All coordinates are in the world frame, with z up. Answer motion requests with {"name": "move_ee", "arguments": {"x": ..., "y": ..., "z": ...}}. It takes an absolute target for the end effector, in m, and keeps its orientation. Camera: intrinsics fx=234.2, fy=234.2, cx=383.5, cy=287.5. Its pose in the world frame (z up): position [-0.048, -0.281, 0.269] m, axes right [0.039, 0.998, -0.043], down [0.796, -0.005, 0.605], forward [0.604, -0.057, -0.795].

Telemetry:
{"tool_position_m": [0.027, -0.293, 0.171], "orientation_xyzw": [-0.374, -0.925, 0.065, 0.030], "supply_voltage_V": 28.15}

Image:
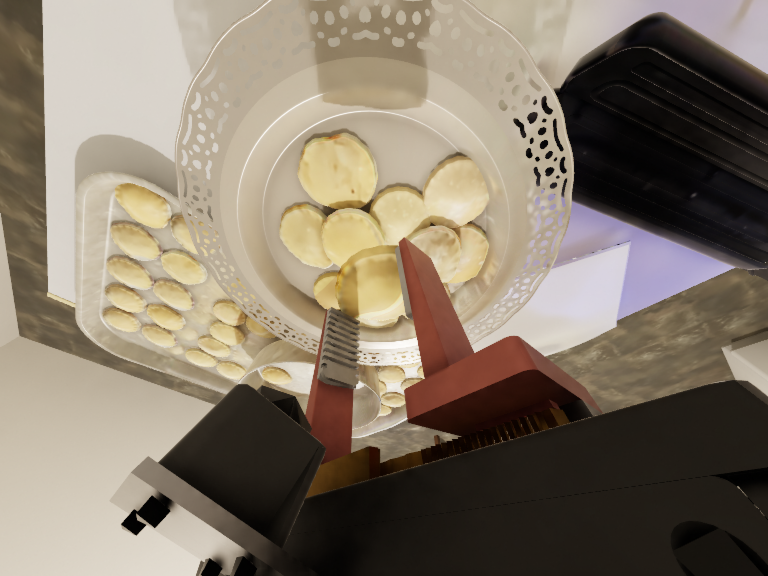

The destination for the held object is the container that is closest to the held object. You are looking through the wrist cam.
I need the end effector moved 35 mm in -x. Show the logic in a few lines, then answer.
Now at [0.027, -0.293, 0.171]
Move by [-0.035, 0.000, 0.000]
x: 0.027 - 0.035 = -0.008
y: -0.293 + 0.000 = -0.293
z: 0.171 + 0.000 = 0.171
So: {"name": "move_ee", "arguments": {"x": -0.008, "y": -0.293, "z": 0.171}}
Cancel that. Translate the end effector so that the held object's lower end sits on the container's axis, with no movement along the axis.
{"name": "move_ee", "arguments": {"x": 0.039, "y": -0.310, "z": 0.171}}
